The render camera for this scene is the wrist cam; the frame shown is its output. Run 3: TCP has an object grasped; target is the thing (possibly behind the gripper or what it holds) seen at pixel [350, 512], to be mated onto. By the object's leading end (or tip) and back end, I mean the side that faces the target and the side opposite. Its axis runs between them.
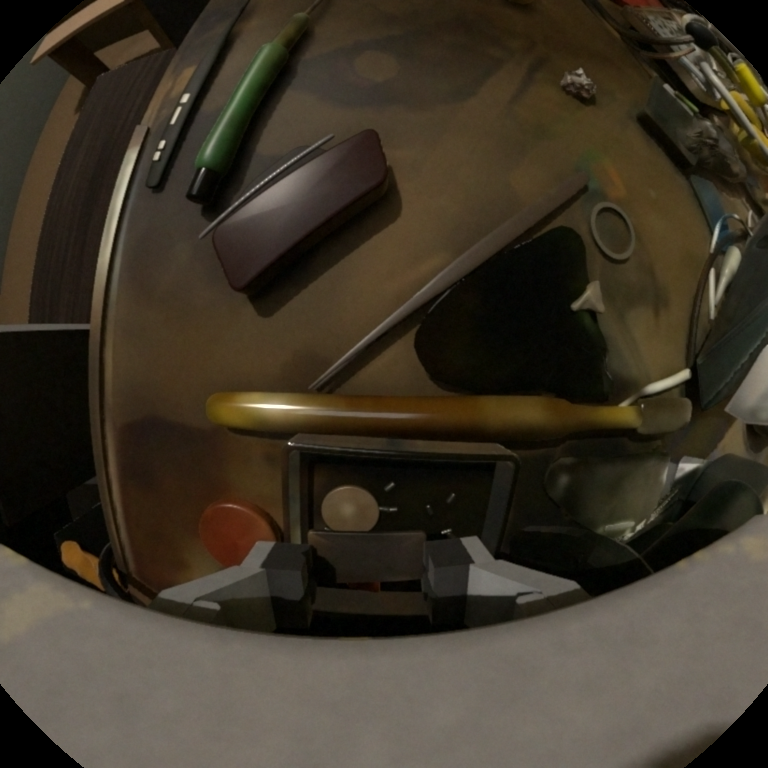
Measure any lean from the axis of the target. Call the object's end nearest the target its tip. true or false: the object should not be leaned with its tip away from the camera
true

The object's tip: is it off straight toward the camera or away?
Away, by 8°.

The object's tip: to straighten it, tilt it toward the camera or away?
Toward, by 8°.

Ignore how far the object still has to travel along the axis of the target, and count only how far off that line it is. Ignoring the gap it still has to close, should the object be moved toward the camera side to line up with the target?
No

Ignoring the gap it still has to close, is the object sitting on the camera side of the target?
Yes

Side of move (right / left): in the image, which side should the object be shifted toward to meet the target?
Left

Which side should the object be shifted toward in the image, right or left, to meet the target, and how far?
Left, 6.3 mm
